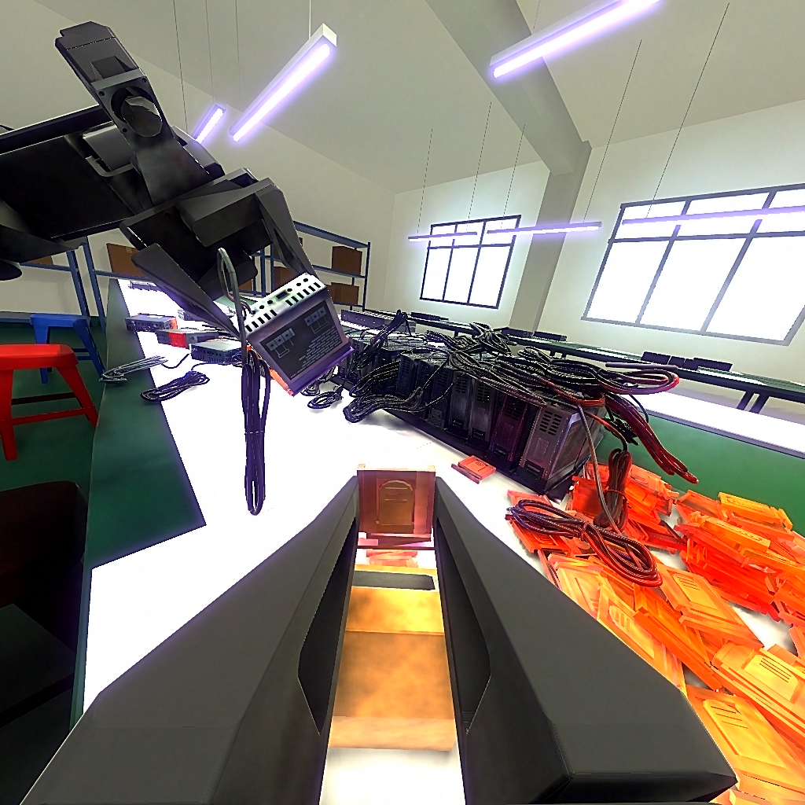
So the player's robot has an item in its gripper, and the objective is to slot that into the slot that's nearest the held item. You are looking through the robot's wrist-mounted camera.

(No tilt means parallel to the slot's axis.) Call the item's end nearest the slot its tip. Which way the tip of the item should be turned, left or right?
It should be turned to the left.

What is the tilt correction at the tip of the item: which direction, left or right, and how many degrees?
Left, 4°

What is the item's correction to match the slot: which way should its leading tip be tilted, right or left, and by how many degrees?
Left, 4 degrees

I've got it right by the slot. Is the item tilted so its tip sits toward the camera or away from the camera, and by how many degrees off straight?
Tip away from the camera, 14°

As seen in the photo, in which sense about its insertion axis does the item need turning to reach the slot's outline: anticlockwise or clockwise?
anticlockwise

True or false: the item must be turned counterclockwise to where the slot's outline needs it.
True

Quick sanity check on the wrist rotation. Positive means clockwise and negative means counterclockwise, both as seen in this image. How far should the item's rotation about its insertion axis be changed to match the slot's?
-2°
